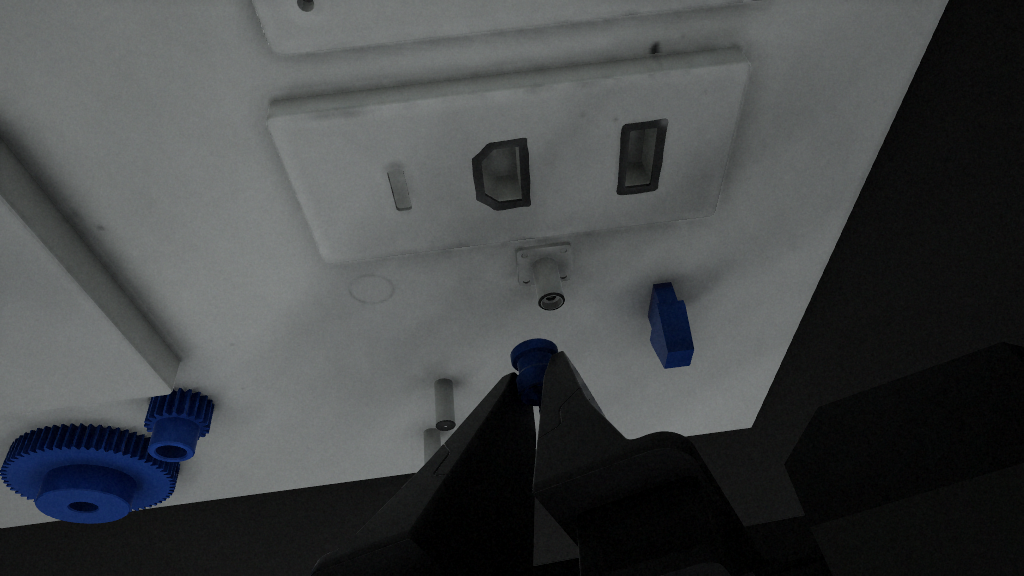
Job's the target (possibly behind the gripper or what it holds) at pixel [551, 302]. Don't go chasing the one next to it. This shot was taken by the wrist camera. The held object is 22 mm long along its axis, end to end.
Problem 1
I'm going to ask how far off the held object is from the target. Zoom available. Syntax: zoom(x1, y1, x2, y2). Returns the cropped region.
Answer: zoom(440, 260, 610, 430)
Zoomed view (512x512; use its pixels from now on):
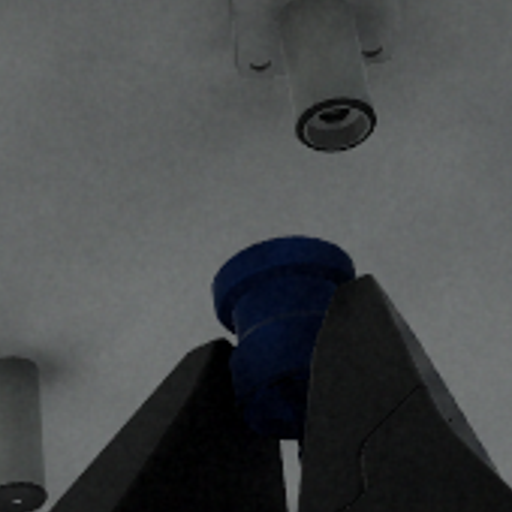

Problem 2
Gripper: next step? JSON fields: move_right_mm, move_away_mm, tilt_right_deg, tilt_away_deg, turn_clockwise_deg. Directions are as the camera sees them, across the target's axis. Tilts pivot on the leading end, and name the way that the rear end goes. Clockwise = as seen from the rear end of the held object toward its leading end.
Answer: {"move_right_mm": 8.1, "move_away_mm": -3.5, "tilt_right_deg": -1, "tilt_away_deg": -1, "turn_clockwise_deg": 0}

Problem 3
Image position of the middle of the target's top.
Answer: (336, 128)

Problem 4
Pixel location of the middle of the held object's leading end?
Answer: (282, 275)

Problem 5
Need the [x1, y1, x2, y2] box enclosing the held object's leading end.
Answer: [210, 233, 352, 316]

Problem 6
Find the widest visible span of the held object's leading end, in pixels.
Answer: 144 px

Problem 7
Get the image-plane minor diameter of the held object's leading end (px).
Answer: 80 px

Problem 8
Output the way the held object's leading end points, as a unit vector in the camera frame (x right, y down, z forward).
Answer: [-0.14, -0.76, 0.64]

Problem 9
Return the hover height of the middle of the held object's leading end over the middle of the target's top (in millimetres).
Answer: 14 mm

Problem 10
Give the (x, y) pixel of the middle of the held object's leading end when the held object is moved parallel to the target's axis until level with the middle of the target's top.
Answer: (263, 163)
